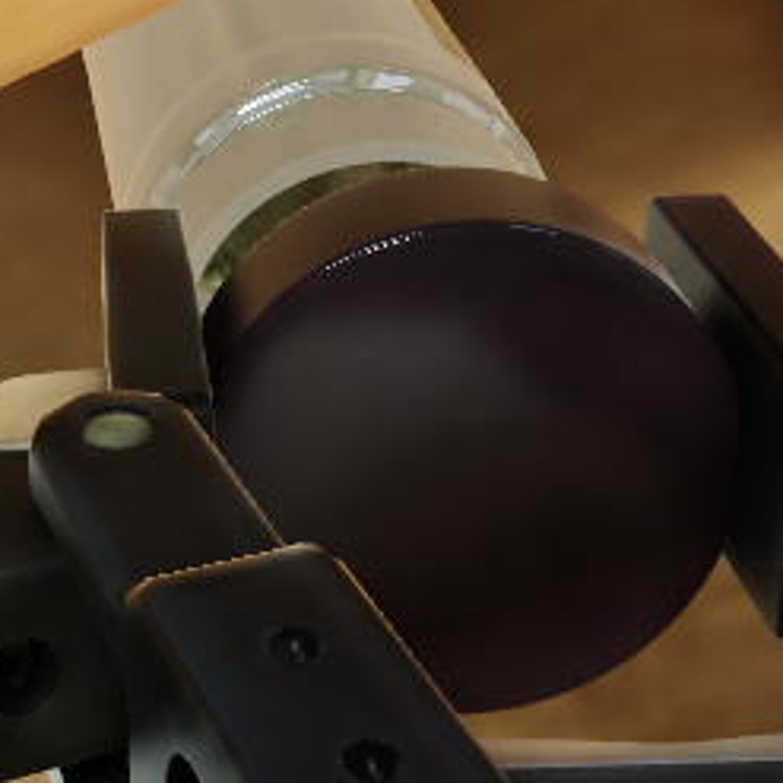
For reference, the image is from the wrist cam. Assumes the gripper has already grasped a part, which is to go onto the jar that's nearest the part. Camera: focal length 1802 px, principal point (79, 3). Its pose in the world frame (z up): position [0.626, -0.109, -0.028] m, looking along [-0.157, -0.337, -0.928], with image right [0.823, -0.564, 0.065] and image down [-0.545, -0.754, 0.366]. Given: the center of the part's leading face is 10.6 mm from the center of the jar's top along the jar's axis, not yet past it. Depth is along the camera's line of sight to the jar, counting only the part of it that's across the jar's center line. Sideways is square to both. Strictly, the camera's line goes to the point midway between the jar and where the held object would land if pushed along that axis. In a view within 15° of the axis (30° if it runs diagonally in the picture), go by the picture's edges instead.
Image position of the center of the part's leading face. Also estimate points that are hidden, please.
(438, 406)

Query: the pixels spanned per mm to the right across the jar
11.1

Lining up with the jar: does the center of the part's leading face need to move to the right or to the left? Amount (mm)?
2.7 mm left

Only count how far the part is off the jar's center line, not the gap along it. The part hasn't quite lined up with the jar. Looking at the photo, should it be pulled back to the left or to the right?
It should be pulled back to the left.

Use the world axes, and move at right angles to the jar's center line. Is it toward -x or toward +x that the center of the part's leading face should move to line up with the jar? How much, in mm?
2.3 mm -x

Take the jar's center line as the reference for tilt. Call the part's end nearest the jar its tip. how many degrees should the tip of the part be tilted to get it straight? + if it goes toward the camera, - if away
+6°

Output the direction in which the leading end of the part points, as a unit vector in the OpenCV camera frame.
[-0.01, -0.28, 0.96]

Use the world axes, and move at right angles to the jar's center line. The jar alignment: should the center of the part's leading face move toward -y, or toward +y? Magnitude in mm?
2.5 mm +y

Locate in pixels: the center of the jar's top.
(373, 332)

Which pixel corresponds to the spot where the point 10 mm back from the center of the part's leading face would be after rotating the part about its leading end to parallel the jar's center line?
(469, 478)

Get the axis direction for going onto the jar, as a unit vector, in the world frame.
[0.00, 0.00, -1.00]

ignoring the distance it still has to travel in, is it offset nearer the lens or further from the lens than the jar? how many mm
further from the lens, 2.1 mm

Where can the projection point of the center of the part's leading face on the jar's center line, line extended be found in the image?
(400, 400)

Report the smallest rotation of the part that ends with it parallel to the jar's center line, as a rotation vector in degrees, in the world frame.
[6, 0, 0]

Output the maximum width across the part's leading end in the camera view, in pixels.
523

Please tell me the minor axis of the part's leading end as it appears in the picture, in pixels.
460

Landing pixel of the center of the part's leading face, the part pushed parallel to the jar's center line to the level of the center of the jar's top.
(408, 339)
